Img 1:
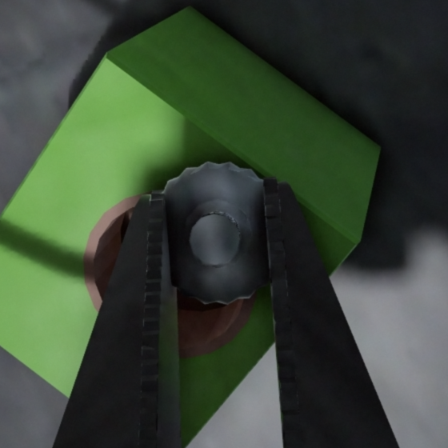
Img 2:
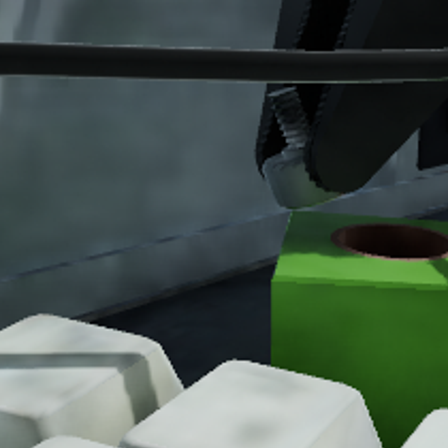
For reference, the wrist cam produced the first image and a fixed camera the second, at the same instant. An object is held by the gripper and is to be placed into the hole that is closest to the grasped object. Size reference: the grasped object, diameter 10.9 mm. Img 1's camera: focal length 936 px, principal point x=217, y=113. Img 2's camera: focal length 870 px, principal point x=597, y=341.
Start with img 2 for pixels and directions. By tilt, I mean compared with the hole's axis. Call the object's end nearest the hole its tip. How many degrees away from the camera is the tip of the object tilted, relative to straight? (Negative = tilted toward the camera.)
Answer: 2°
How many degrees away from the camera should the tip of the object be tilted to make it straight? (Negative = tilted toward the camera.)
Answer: -2°
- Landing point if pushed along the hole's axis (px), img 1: x=232, y=206
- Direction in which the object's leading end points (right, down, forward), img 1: [0.03, 0.07, 1.00]
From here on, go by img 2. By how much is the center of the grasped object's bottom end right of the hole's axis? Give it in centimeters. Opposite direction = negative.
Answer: -0.94
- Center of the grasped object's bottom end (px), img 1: x=219, y=229
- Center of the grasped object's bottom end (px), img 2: x=321, y=192
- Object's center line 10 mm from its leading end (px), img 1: x=215, y=236
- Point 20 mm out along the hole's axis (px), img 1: x=90, y=393
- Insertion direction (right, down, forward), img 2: [-0.14, 0.92, 0.37]
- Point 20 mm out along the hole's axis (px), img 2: x=406, y=81
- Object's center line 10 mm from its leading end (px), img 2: x=290, y=114
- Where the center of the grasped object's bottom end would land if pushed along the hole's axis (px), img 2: x=320, y=234
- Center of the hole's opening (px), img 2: x=396, y=241
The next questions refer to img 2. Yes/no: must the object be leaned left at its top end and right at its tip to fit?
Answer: no
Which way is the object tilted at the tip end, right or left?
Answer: Right
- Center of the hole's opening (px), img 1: x=168, y=276
